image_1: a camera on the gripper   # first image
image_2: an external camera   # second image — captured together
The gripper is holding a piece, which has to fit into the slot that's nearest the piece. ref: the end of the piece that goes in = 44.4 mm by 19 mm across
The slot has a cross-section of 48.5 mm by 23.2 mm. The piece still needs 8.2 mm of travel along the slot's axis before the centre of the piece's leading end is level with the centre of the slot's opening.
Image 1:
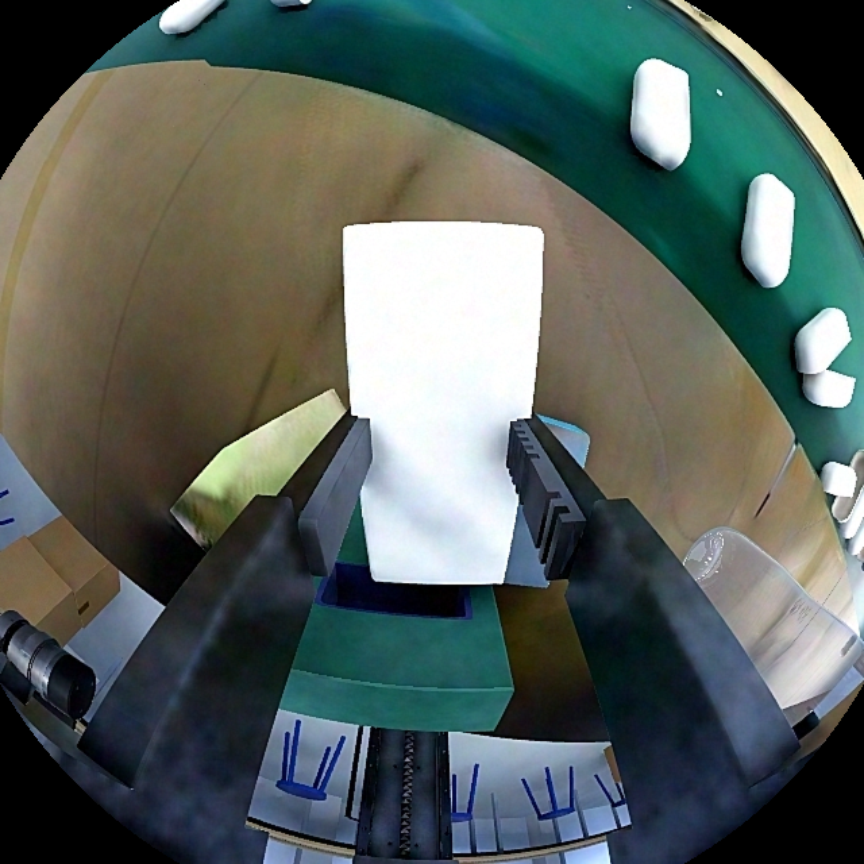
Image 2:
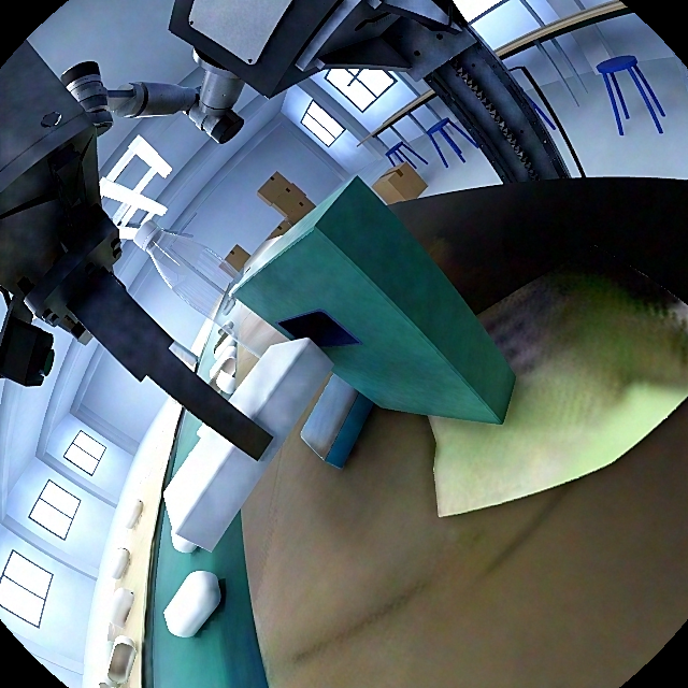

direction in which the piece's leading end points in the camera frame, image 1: [0.00, 0.92, 0.38]

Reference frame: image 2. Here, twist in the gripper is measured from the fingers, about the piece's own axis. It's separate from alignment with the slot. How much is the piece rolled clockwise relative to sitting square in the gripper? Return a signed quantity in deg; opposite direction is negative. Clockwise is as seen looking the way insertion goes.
0
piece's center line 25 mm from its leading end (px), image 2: (273, 389)
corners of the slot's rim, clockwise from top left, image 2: (277, 323), (321, 310), (359, 343), (308, 347)
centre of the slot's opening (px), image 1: (394, 589)
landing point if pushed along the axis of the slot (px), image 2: (307, 339)

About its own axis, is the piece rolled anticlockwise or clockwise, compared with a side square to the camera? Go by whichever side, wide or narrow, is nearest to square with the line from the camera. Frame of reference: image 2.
clockwise
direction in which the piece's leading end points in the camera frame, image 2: [0.49, -0.74, 0.47]
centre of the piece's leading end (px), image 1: (438, 566)

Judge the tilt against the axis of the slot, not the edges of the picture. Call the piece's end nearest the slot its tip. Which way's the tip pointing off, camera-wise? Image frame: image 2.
Away from the camera.

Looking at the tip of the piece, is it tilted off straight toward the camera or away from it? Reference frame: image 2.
Away
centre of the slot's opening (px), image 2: (313, 331)

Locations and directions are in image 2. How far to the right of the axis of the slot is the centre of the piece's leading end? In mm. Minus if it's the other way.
-0.5
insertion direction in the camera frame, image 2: [0.45, -0.82, 0.35]
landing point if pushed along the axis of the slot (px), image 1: (435, 583)
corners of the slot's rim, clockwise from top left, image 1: (335, 562), (461, 574), (465, 617), (319, 602)

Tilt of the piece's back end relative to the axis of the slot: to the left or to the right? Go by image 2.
left
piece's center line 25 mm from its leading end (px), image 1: (438, 510)
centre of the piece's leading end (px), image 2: (300, 352)

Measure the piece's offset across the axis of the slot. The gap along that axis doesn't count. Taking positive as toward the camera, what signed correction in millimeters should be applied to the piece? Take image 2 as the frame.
+15.4 mm

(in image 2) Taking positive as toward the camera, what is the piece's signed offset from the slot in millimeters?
-15.4 mm
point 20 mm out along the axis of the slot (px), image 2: (293, 366)

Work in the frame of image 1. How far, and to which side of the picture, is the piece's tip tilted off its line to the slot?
5° to the right
